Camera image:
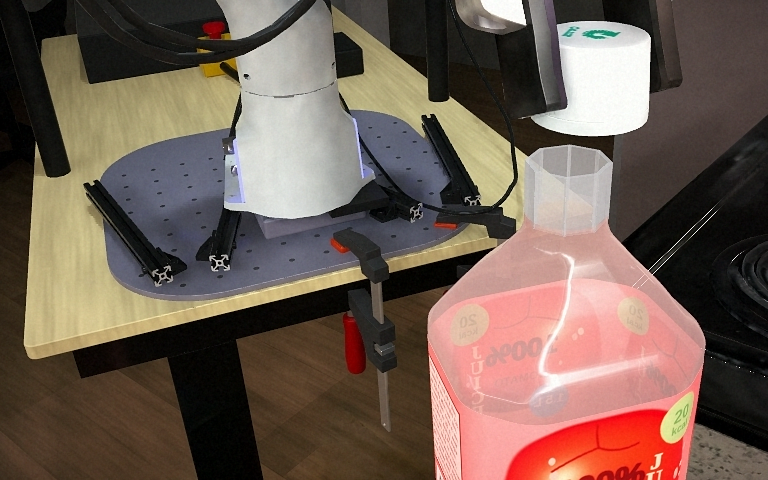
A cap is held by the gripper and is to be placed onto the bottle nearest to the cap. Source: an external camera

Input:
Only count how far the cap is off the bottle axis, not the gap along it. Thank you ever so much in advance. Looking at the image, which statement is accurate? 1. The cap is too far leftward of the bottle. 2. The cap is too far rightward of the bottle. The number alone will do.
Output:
2

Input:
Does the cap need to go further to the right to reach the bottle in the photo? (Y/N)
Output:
N

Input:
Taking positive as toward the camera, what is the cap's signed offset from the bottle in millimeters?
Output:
+18.6 mm

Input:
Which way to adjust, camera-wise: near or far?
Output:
Far.
